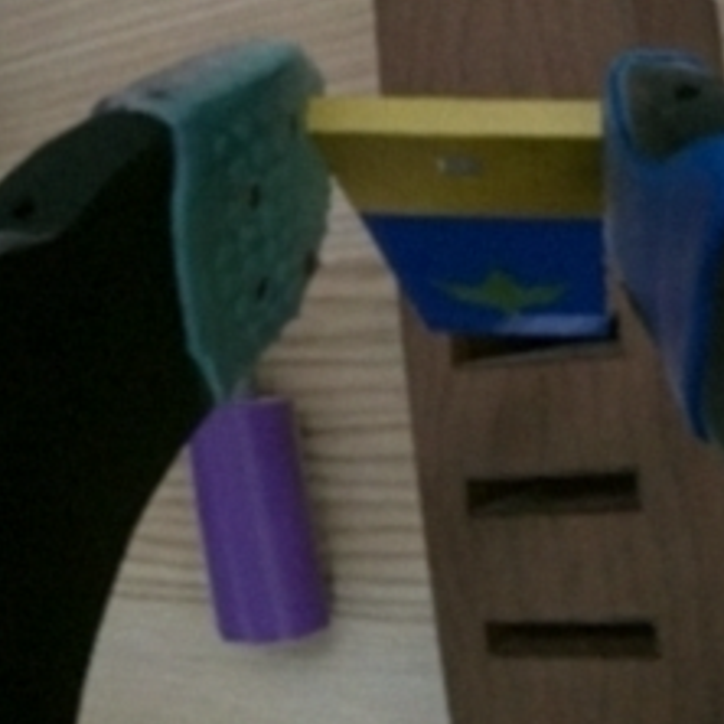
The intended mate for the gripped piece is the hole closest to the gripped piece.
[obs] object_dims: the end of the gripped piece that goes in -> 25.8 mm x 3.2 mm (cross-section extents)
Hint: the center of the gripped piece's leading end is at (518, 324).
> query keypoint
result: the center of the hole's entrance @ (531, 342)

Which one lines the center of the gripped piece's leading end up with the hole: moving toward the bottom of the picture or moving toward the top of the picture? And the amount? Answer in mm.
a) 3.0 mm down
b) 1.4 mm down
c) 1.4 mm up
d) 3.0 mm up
a
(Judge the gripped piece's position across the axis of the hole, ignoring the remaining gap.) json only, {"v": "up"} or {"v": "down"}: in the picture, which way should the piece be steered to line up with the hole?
{"v": "down"}
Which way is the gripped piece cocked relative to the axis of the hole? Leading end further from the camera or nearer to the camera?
further
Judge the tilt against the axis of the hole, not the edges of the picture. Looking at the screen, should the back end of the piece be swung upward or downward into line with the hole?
downward
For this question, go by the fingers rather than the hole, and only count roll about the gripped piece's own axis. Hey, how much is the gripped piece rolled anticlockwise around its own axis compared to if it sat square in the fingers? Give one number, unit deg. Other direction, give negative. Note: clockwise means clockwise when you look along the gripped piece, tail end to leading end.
-1
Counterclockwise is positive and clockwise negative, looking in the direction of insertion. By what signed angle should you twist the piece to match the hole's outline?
+4°
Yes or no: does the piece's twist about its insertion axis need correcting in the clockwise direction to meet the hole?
No
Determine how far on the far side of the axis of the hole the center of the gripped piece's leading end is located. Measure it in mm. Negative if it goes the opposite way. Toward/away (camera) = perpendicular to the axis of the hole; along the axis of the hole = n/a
-4.3
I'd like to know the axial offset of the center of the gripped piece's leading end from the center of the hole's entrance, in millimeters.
12.9 mm
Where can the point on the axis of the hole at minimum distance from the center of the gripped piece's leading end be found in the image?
(495, 348)
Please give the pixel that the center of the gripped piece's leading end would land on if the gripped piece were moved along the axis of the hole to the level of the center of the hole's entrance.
(553, 319)
